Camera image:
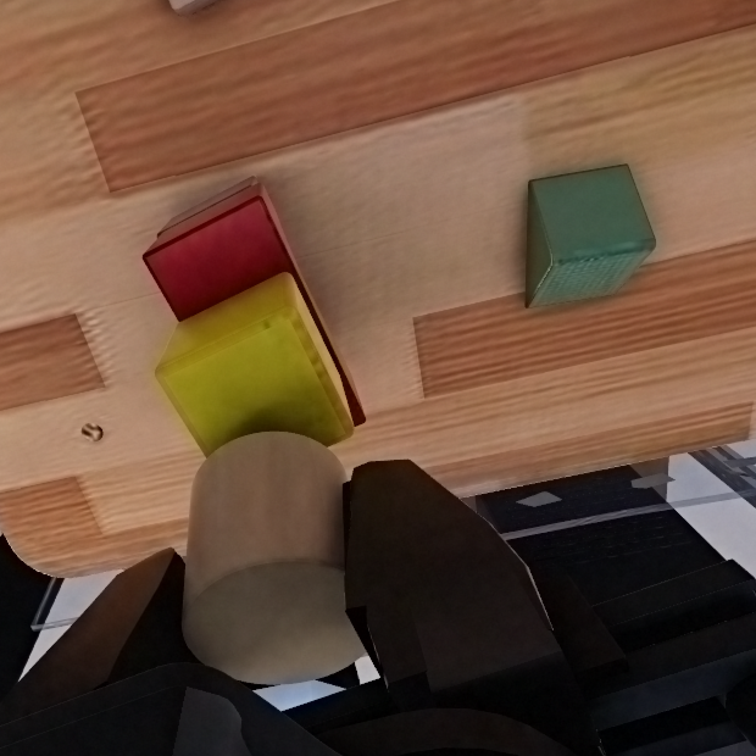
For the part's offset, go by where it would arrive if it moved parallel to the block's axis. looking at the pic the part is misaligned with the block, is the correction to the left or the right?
to the left
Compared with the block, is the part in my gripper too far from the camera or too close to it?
It's too far from the camera.
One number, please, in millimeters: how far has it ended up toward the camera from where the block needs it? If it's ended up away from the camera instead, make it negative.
-13.7 mm
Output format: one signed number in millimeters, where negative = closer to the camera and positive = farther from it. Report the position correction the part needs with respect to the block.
-13.7
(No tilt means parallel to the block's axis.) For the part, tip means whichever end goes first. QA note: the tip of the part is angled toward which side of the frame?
Left
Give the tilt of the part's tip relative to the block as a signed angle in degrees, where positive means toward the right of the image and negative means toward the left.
-4°
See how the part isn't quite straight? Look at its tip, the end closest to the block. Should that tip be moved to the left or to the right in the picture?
Right
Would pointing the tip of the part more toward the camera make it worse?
Yes
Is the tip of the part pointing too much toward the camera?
Yes
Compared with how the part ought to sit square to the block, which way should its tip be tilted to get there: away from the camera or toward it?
Away from the camera
